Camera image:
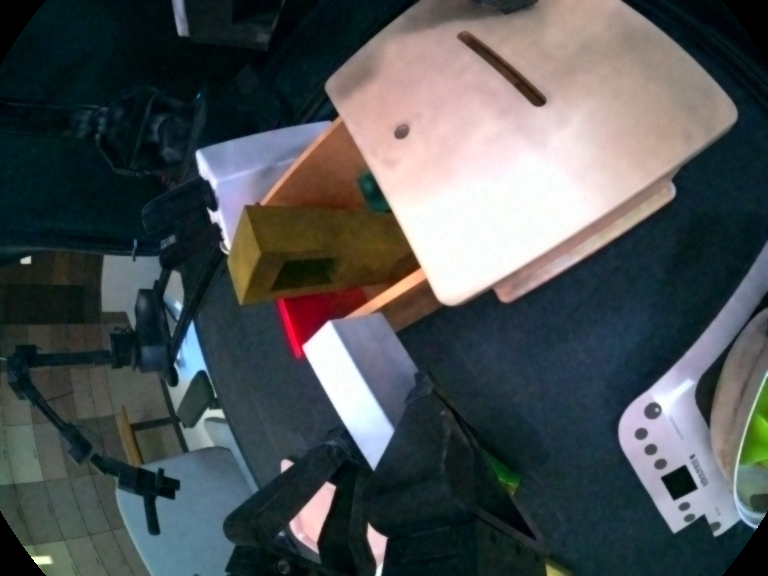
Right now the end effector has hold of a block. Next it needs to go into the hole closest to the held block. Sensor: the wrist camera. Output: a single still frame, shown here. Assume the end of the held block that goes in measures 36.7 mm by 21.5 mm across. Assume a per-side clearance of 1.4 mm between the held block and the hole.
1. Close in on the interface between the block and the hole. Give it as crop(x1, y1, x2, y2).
crop(170, 180, 490, 500)
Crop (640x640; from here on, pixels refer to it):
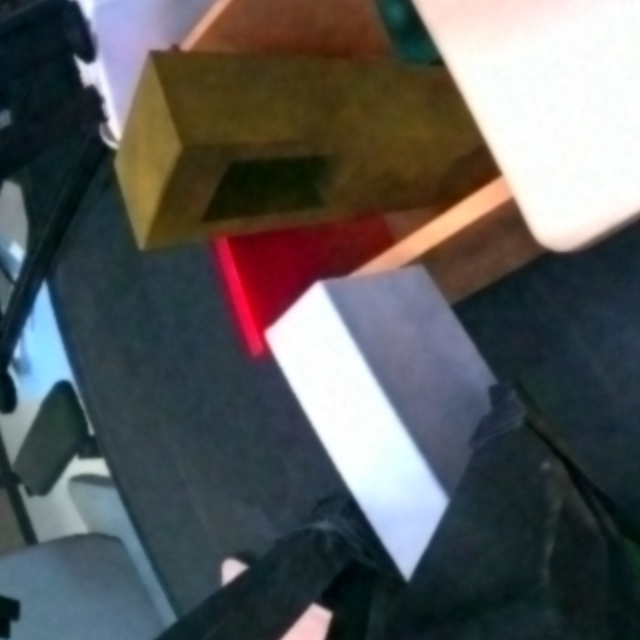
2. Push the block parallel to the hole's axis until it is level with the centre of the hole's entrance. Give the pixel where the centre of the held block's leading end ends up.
(288, 175)
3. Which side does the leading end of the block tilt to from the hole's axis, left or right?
left
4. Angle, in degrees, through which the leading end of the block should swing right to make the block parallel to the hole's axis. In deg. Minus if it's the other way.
3
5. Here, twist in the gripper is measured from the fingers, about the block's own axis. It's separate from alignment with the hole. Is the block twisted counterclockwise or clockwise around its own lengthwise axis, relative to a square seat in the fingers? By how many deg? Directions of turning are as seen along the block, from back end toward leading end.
9° counterclockwise
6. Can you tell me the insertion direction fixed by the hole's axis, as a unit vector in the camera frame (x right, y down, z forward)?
[-0.47, -0.82, 0.33]
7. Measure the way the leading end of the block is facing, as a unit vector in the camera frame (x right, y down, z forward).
[-0.52, -0.79, 0.32]
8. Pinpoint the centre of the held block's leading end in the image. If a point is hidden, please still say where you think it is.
(346, 296)
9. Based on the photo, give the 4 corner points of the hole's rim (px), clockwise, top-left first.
(229, 161), (367, 152), (326, 206), (199, 223)
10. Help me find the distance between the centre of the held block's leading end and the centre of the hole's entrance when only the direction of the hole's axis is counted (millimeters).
34
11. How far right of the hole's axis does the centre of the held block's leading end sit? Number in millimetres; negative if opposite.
2
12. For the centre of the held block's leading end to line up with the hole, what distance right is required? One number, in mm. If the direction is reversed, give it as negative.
-2
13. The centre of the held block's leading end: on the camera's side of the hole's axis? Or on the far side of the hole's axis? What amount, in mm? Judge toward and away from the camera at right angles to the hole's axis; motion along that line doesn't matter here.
5 mm to the camera's side
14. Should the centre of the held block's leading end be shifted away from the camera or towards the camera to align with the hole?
away
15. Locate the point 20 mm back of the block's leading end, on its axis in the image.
(392, 373)
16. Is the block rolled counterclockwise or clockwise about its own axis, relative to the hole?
clockwise
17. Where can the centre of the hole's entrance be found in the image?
(284, 187)
